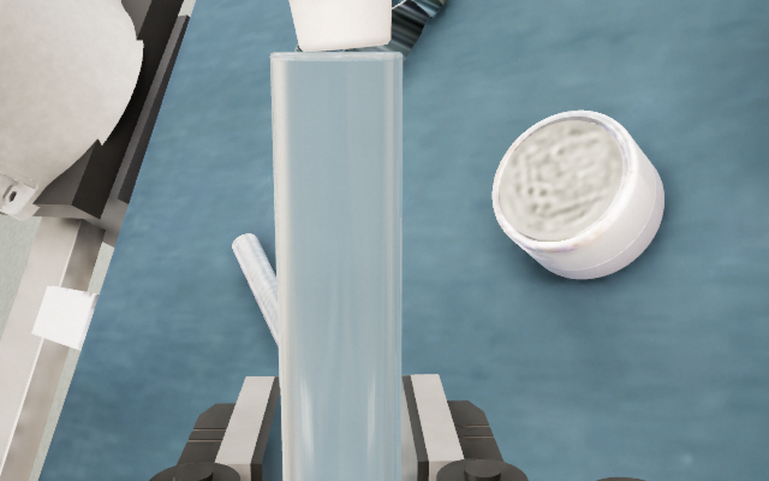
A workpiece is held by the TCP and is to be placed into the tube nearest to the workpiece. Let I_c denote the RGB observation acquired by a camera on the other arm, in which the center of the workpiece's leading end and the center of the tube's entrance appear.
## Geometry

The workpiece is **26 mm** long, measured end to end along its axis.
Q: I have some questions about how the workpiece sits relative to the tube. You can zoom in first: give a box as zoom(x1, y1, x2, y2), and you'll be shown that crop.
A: zoom(240, 0, 460, 220)
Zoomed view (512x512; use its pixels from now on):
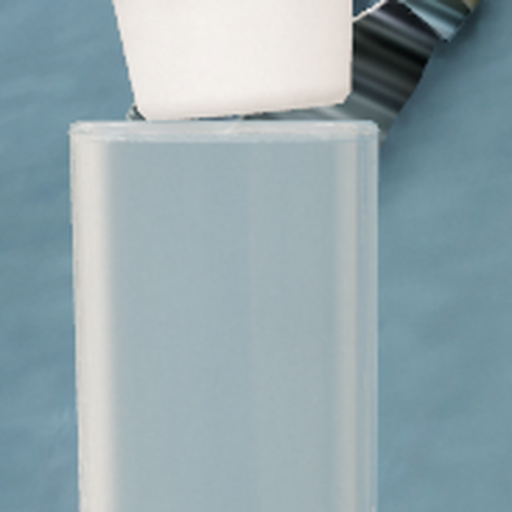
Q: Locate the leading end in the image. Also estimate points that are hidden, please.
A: (245, 111)
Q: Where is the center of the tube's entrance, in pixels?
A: (224, 122)
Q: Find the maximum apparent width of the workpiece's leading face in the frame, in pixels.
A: 215
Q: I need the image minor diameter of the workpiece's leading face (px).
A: 5
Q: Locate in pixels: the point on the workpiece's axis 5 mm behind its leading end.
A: (238, 39)
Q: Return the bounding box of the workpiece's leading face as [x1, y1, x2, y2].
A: [138, 101, 352, 121]
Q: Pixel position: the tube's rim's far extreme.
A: (225, 121)
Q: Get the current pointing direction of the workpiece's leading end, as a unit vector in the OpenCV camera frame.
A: [0.09, 0.98, 0.19]
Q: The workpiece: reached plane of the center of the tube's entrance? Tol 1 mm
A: yes
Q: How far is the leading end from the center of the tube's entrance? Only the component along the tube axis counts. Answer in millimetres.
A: 0.7 mm
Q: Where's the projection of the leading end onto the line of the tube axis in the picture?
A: (224, 111)
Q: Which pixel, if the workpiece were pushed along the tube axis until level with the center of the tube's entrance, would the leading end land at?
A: (245, 121)
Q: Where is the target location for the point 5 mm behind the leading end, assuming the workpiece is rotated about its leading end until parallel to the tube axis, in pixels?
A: (244, 39)
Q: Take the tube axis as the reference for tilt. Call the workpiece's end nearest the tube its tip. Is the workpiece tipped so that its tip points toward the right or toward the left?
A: Its tip points toward the right.
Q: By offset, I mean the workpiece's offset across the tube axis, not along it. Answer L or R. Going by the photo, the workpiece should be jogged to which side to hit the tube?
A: L
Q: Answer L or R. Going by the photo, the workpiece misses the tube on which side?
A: R
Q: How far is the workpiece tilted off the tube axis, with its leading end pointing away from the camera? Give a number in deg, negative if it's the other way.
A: -1
